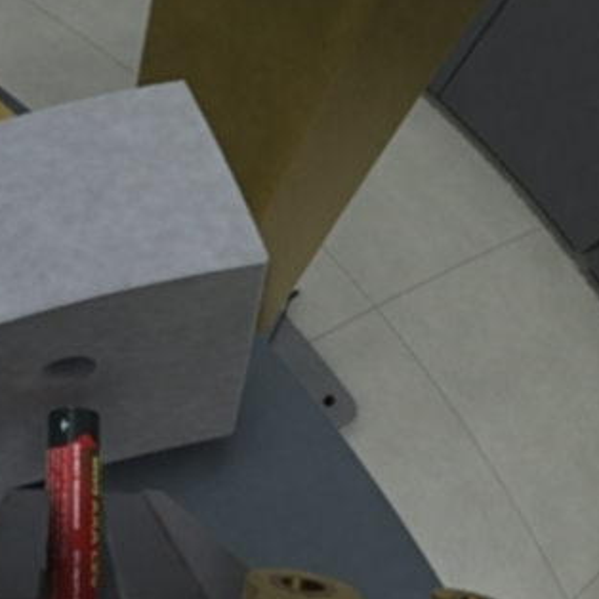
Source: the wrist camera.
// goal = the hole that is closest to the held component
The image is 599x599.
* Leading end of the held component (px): [73, 408]
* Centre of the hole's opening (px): [66, 371]
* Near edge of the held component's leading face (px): [70, 402]
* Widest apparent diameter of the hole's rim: 61 px
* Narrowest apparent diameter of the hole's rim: 26 px
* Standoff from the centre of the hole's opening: 0.43 cm
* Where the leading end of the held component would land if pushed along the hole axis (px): [68, 388]
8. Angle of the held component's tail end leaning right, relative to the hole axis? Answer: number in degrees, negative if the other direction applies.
-14
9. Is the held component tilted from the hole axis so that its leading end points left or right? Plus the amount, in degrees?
14 deg right
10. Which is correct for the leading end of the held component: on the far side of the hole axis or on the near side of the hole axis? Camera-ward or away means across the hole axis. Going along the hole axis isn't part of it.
Far side
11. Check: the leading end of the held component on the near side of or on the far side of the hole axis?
Far side
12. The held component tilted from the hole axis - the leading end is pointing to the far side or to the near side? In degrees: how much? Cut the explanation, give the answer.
9 deg to the near side
